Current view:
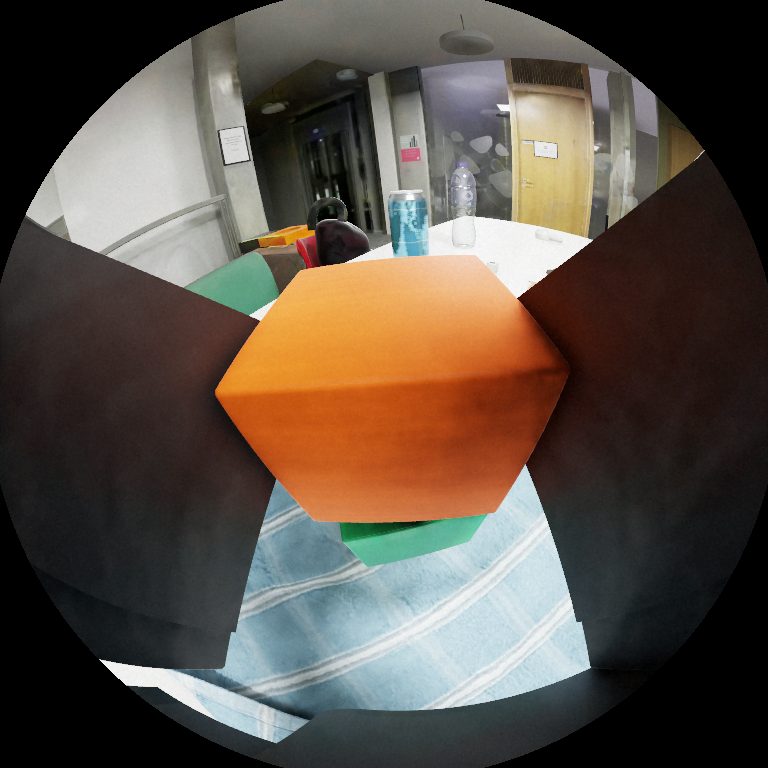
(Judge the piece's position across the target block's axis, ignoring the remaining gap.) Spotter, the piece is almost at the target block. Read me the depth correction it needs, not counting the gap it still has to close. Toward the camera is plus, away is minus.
-2.1 mm
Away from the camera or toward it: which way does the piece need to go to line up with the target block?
away
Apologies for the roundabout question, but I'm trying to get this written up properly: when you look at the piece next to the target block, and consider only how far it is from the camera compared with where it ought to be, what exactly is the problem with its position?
It's too close to the camera
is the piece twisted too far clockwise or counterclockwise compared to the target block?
clockwise
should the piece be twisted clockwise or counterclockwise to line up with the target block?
counterclockwise
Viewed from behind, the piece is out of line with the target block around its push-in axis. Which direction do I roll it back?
Counterclockwise
